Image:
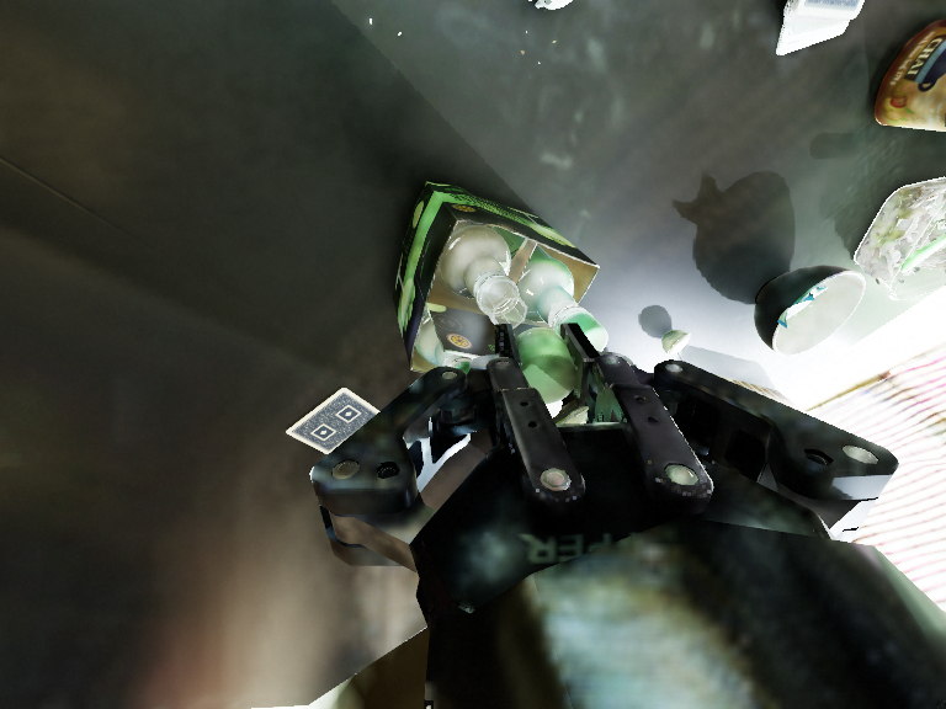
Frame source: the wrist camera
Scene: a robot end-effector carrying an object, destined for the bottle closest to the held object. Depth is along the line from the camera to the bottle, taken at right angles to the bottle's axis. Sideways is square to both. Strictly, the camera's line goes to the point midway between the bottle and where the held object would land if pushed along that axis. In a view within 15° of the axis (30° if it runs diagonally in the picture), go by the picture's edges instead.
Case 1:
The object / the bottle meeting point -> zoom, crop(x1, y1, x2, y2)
crop(440, 230, 610, 400)
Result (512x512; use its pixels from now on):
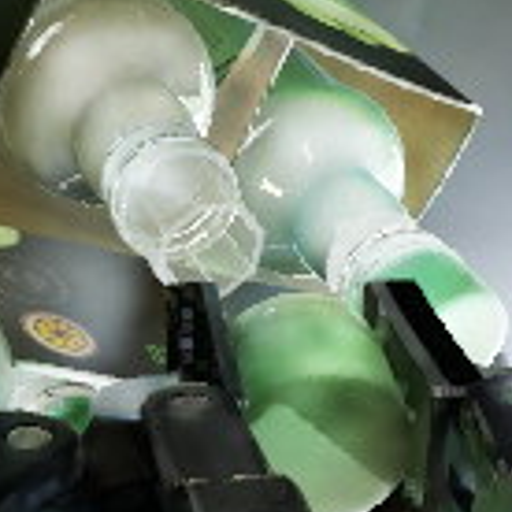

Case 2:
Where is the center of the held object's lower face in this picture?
(293, 366)

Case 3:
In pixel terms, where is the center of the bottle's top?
(210, 253)

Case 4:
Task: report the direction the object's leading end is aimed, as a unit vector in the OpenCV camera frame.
[-0.01, -0.52, 0.86]

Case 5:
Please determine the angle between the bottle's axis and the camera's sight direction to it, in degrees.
37°

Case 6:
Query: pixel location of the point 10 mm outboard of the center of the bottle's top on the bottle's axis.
(230, 283)

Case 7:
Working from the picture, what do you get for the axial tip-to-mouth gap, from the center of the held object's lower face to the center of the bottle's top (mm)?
38 mm

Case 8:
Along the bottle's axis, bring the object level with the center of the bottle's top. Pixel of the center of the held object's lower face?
(207, 241)

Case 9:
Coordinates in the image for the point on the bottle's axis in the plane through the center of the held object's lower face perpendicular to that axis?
(295, 379)

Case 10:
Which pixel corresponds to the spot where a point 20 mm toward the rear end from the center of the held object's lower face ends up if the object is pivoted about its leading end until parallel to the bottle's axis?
(352, 452)

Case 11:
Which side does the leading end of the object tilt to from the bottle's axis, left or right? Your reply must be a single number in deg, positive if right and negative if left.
9

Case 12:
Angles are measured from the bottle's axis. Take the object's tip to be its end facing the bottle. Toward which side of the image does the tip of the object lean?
Right

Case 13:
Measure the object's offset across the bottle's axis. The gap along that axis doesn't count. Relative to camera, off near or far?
Near

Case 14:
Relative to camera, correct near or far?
Far

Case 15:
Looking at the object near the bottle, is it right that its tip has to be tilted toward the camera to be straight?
Yes

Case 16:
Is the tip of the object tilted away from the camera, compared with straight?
Yes
